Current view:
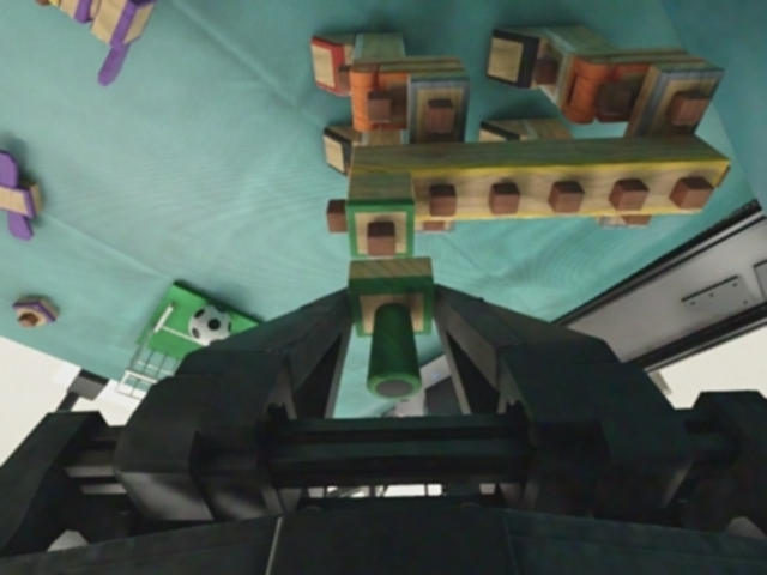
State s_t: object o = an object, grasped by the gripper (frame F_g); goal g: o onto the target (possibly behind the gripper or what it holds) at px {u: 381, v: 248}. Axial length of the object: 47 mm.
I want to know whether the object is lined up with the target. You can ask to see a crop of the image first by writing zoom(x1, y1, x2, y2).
zoom(290, 210, 480, 400)
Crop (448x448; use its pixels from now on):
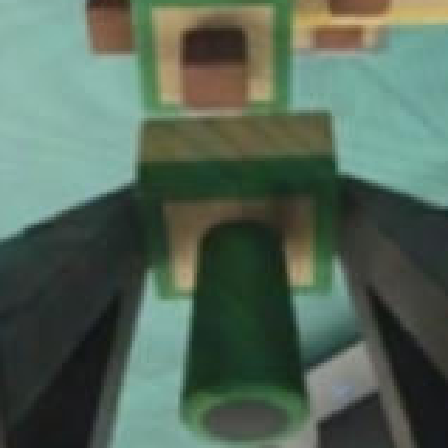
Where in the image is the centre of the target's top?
(214, 90)
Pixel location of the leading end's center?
(239, 174)
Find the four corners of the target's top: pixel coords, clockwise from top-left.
(179, 64), (247, 62), (247, 115), (183, 116)
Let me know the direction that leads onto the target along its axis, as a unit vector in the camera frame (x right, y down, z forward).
[0.00, -0.69, 0.73]
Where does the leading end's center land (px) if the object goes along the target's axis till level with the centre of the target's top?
(236, 88)
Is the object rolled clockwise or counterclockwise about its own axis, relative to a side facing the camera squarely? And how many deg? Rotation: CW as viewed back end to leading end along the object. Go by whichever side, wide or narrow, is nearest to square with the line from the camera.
Counterclockwise, 1.6 deg
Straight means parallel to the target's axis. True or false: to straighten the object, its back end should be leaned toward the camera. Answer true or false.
true
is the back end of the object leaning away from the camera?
yes
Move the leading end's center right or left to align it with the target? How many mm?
Left, 4.3 mm
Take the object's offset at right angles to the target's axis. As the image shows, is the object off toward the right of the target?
Yes
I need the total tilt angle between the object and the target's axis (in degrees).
5.3 deg
